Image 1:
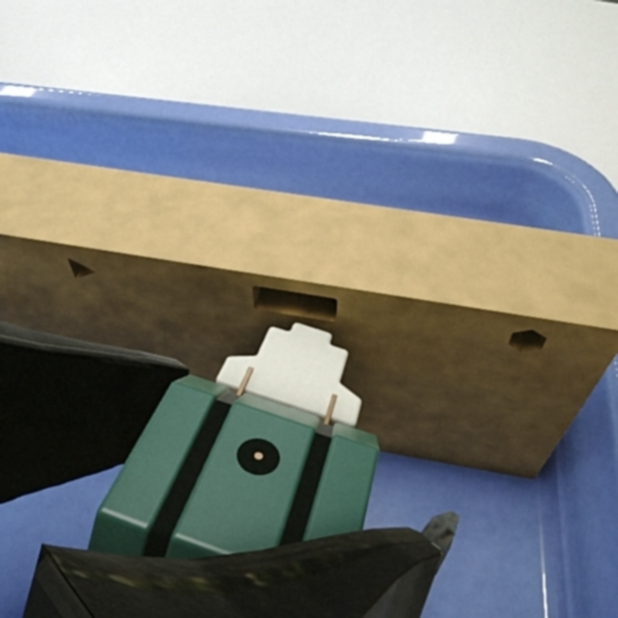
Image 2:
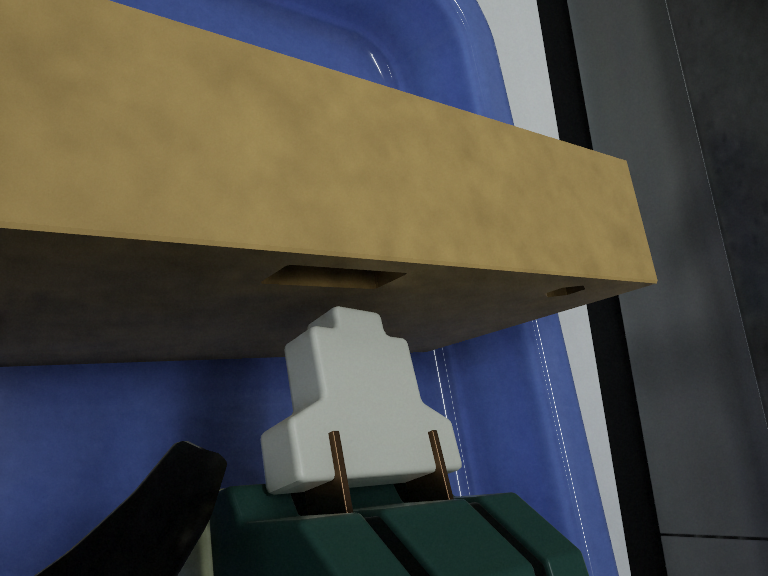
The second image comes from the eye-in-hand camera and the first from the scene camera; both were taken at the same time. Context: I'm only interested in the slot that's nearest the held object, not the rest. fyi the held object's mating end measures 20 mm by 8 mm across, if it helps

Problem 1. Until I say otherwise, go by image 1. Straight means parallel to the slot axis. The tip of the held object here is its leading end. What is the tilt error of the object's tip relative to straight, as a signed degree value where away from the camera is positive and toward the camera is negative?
+11°

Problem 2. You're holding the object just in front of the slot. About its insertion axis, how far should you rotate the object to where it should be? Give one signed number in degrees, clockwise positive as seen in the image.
-8°

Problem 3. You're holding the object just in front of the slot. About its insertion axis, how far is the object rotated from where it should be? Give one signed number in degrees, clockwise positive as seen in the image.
+8°

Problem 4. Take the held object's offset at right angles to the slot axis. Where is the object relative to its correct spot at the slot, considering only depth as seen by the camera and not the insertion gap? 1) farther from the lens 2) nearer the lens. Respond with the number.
1

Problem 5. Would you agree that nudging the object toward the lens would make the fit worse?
No

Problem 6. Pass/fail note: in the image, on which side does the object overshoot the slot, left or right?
Right

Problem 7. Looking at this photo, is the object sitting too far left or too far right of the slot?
It's sitting too far right.

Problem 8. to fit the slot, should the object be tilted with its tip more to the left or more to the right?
left

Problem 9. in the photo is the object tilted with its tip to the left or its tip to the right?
right

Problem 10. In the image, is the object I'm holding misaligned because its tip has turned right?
Yes
